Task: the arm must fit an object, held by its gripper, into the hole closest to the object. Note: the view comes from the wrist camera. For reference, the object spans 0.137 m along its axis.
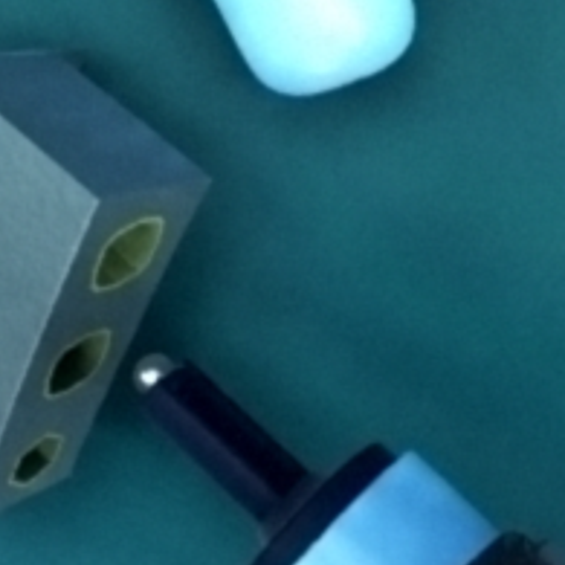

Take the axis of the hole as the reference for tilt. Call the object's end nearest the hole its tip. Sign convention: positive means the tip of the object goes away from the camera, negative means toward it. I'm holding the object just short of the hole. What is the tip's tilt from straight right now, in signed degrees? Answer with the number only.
-6
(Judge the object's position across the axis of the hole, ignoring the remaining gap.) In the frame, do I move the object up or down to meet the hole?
down
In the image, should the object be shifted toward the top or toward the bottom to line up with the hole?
Toward the bottom
